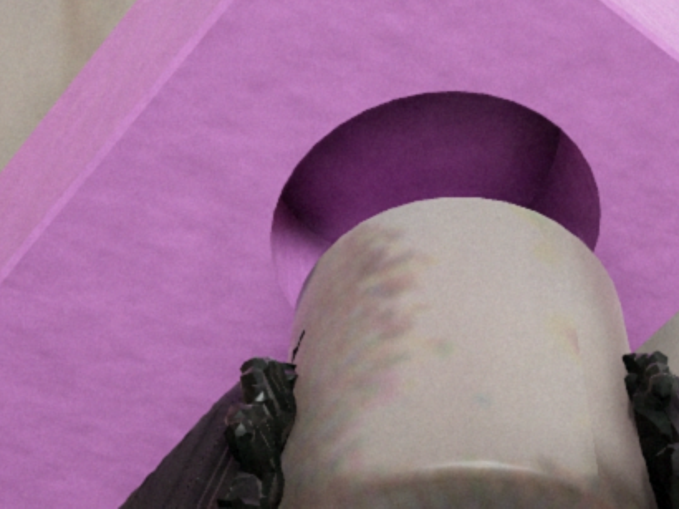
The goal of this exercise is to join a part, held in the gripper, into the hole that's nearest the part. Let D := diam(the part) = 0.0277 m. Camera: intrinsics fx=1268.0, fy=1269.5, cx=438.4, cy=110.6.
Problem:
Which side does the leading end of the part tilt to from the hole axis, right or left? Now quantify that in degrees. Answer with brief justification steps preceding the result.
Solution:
Leading end at x=457, y=328
10 mm back along its center line: x=459, y=411
If it were straight, that would be at x=476, y=411
The difference has a component of 16.7 px left
At about 12.83 px/mm, that's 16.7 / 12.83 = 1.3 mm
Its tail end leans asin(1.3 / 10) = 7° that way, so its leading end points right
=> 7° right

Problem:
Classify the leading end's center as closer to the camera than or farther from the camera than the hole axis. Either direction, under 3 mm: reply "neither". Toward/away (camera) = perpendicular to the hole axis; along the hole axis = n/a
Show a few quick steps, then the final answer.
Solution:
Leading end at x=457, y=328, hole at x=438, y=236
Gap along the axis ≈ 15.8 mm
Pushed straight in, it lands at x=432, y=220
Its miss has a component of 16.9 px closer to the camera
Scale that way ≈ 8.41 px/mm
Offset = 16.9 / 8.41 = 2.0 mm
=> neither

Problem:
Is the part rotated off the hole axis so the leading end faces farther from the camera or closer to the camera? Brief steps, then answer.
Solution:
Leading end at x=457, y=328
10 mm back along its center line: x=459, y=411
If it were straight, that would be at x=476, y=411
The difference has a component of 3.3 px closer to the camera
At about 9.35 px/mm, that's 3.3 / 9.35 = 0.4 mm
Its tail end leans asin(0.4 / 10) = 2° that way, so its leading end points farther from the camera
=> Farther
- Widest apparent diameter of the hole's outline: 333 px
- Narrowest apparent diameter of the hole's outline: 267 px
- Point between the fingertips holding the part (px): x=460, y=428
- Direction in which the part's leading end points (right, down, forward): [-0.01, -0.50, 0.87]
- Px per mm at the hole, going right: 10.4
